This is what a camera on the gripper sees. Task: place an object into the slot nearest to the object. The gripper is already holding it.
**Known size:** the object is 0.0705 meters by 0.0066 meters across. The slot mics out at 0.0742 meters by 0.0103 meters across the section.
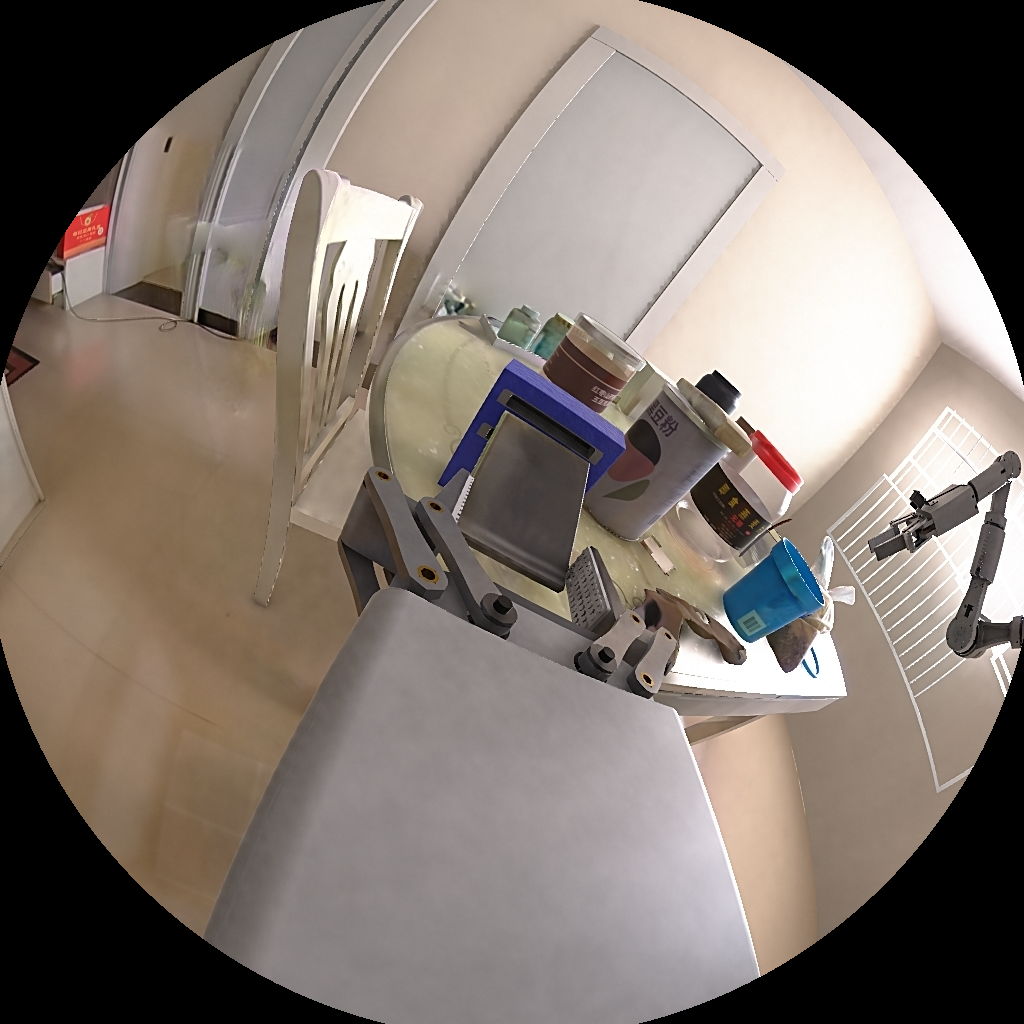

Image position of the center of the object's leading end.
[547, 439]
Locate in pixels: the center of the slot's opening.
[551, 426]
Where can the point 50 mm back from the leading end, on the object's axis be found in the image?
[530, 488]
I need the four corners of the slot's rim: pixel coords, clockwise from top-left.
[512, 393], [596, 449], [588, 459], [505, 404]
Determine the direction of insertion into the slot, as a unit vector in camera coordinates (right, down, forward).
[0.21, -0.57, 0.79]
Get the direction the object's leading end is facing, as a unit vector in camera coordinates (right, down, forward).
[0.27, -0.73, 0.63]
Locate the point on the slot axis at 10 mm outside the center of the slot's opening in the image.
[550, 432]
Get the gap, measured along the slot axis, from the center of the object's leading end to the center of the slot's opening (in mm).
18 mm
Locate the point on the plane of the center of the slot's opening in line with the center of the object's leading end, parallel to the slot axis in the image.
[550, 429]
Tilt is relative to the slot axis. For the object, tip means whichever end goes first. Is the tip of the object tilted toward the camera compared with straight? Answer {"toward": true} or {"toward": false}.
{"toward": true}
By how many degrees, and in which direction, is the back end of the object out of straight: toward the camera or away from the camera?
13°, away from the camera
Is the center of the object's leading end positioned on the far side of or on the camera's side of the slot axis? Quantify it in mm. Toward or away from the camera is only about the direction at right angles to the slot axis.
Far side, 2 mm
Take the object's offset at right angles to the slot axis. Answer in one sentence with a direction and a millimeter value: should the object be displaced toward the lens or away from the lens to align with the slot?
It should be displaced 2 mm toward the lens.
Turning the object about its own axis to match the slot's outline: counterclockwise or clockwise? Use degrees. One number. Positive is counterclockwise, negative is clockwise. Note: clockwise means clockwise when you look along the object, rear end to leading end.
+1
